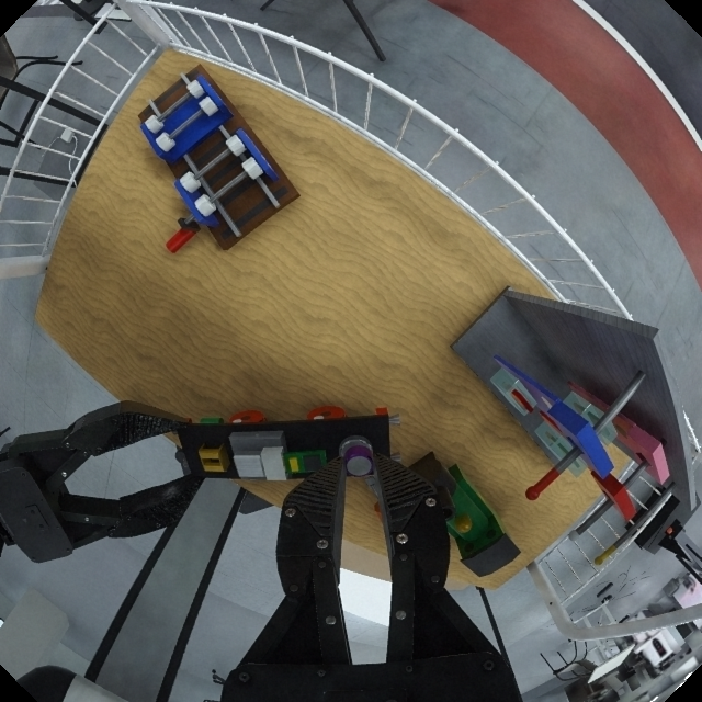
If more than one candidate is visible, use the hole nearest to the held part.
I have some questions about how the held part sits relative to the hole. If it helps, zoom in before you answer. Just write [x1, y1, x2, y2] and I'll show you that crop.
[300, 380, 410, 490]
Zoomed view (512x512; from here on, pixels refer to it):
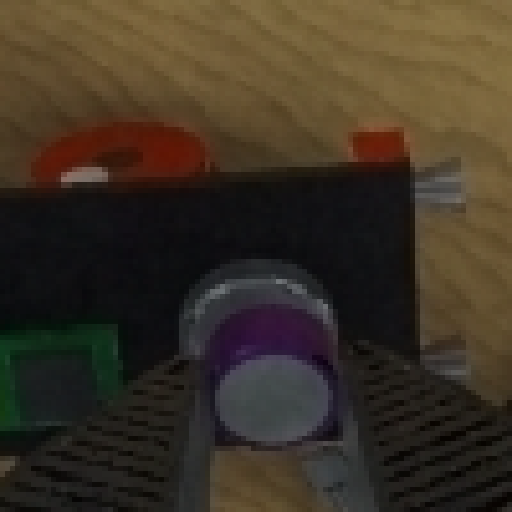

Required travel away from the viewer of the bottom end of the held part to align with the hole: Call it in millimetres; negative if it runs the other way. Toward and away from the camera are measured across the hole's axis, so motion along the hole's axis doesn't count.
+8

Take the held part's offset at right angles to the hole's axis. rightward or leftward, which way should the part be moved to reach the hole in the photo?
leftward

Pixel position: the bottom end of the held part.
(271, 356)

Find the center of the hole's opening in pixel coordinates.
(258, 343)

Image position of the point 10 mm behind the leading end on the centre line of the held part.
(273, 400)

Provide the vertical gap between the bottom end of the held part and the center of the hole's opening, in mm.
16

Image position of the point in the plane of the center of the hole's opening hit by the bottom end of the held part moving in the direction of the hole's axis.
(267, 296)

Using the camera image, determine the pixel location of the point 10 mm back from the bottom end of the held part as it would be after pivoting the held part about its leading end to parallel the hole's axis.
(273, 399)
